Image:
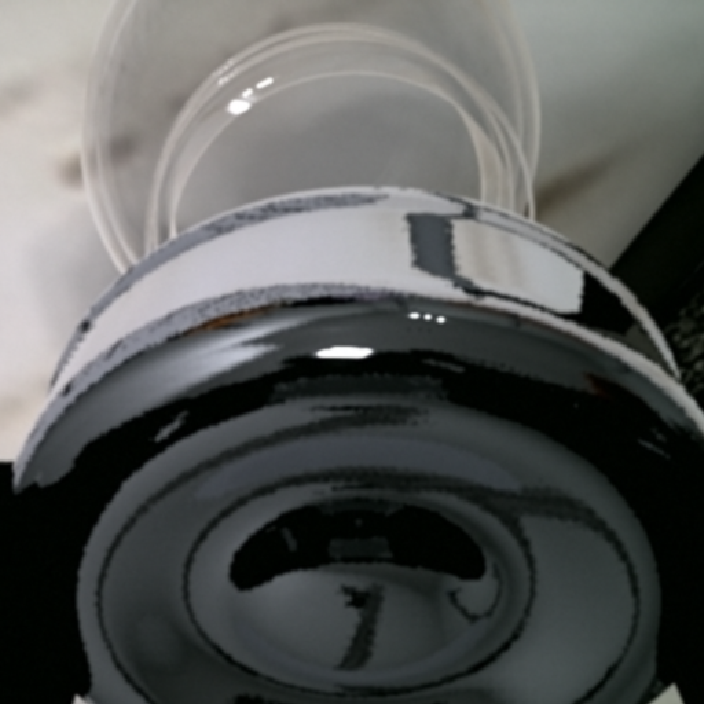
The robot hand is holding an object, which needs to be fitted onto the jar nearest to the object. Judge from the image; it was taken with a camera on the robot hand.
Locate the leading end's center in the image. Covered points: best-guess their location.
[356, 491]

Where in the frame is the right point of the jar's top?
[539, 209]

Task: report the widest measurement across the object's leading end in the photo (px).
636

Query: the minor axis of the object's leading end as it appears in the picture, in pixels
485

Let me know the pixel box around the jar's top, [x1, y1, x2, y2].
[147, 47, 534, 425]

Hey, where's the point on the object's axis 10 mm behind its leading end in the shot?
[358, 581]

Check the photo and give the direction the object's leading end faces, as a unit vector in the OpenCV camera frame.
[0.04, -0.62, 0.78]

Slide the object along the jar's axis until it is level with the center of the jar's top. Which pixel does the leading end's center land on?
[313, 305]

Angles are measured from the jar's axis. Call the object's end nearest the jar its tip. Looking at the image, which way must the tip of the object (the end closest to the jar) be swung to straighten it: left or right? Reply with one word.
left

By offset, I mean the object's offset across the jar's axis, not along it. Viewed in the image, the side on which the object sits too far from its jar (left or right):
Left

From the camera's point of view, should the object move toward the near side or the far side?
Toward the near side.
